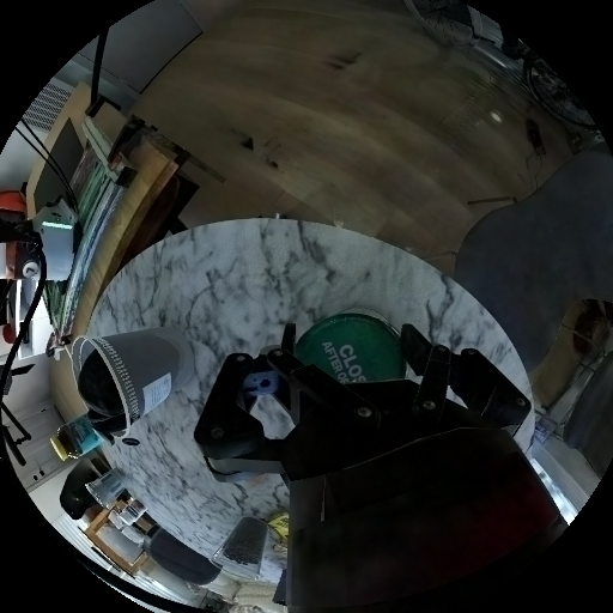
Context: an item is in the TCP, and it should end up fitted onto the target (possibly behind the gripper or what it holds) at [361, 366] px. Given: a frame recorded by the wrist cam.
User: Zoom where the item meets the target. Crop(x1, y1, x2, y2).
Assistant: crop(210, 270, 450, 510)
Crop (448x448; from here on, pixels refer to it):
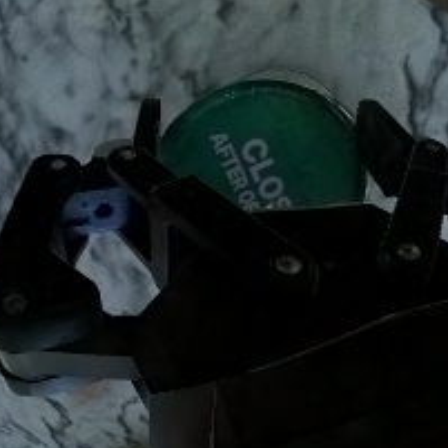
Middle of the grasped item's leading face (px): x=258, y=188
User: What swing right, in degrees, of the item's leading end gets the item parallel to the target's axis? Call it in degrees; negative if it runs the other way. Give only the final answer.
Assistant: 10.9
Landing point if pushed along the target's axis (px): x=258, y=169
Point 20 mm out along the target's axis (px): x=284, y=197
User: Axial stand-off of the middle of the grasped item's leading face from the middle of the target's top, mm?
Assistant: Hard to tell from this far: about 19 to 40 mm. A closer look would help.
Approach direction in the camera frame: [0.18, -0.12, 0.98]
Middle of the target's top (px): x=282, y=179
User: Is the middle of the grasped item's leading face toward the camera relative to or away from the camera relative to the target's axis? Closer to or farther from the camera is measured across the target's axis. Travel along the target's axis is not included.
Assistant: Toward
